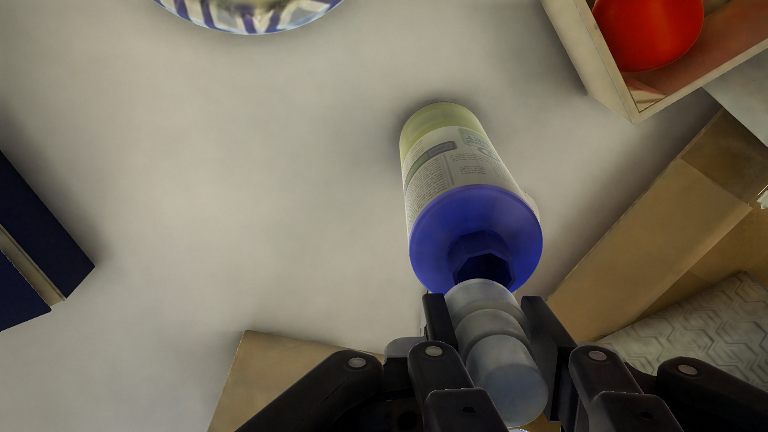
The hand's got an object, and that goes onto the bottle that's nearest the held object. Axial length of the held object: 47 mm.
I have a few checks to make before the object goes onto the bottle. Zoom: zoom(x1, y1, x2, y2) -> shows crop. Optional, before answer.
zoom(310, 122, 620, 432)
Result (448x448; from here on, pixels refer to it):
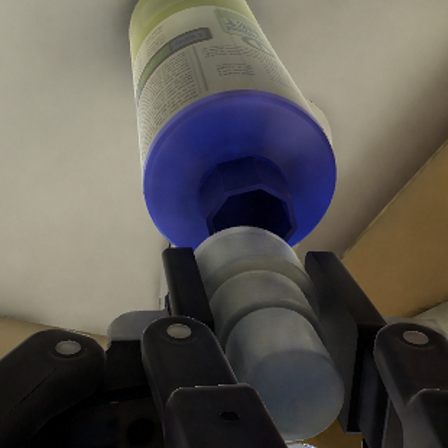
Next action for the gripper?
Tilt the object's back end 4° left and 14° away from the camera, pivoting on its leading end. Move the object 5.9 mm right and 6.6 mm toward the camera. Then guide it straight on.
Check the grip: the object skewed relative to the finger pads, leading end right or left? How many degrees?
0°
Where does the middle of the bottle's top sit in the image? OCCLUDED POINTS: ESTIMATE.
(251, 224)
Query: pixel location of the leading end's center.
(241, 282)
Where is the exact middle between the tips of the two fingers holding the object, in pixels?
(244, 288)
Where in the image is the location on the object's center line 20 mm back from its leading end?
(258, 322)
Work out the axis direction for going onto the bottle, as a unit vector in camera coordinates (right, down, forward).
[0.00, -0.45, 0.89]
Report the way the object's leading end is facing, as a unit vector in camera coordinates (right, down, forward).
[0.00, -0.21, 0.98]
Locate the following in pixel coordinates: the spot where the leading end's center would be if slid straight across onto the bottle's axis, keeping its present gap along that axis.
(261, 253)
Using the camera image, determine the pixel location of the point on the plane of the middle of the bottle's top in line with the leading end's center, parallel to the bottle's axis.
(233, 252)
